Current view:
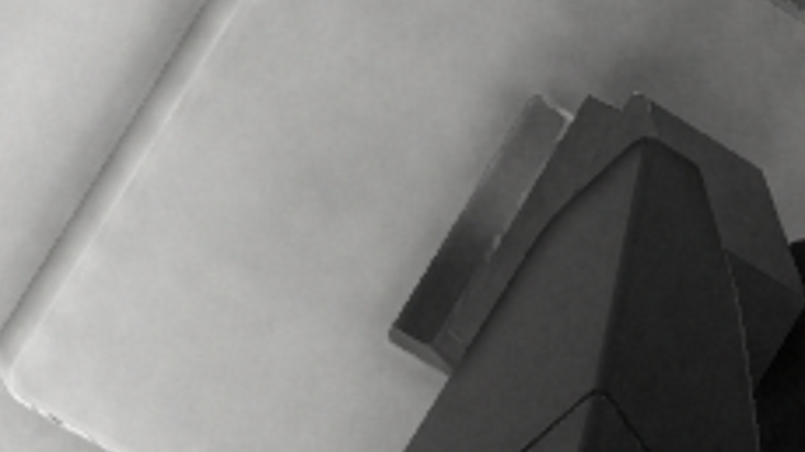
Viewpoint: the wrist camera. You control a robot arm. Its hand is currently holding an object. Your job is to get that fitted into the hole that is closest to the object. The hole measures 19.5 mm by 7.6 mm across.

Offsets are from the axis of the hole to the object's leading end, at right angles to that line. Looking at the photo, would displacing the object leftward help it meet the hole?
Yes
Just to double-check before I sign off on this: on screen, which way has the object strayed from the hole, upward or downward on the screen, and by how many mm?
Upward, 1 mm
